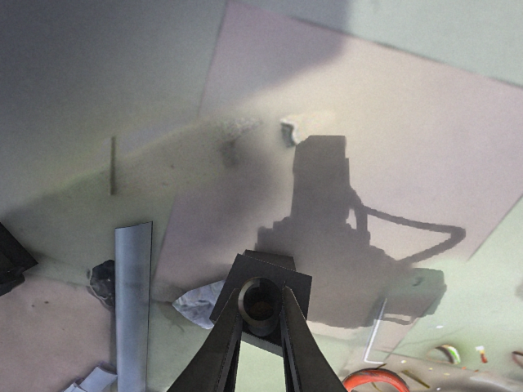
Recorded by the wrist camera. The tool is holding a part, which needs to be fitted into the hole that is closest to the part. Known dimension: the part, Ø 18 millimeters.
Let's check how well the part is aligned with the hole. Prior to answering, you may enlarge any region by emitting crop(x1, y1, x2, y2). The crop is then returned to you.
crop(200, 252, 340, 392)
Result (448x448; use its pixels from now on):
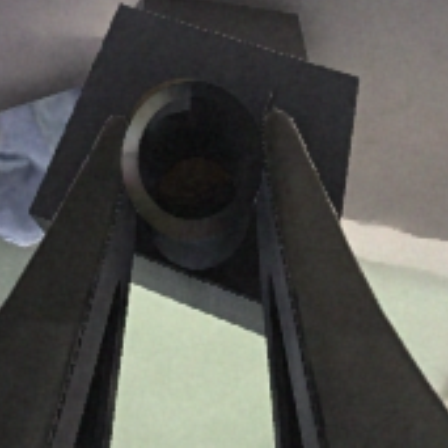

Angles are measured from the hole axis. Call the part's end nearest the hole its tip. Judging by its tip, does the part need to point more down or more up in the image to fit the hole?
down

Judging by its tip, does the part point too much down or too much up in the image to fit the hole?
up

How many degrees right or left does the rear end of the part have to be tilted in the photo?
2° right.

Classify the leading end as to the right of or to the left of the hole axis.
right

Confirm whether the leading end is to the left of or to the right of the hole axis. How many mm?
right, 2.8 mm

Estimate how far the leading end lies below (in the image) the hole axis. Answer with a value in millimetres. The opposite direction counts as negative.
11.0

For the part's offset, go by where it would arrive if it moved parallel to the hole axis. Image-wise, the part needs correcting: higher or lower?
Higher

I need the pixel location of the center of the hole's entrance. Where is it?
(182, 137)

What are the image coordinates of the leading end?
(197, 204)

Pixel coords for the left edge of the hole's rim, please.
(130, 137)

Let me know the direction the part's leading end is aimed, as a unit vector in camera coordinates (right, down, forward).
[0.02, 0.65, 0.76]

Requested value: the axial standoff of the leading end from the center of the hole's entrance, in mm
1.7 mm

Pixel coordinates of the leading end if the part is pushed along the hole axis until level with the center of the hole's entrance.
(197, 206)

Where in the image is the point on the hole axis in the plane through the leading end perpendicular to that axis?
(182, 134)

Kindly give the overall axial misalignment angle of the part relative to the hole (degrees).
4 degrees
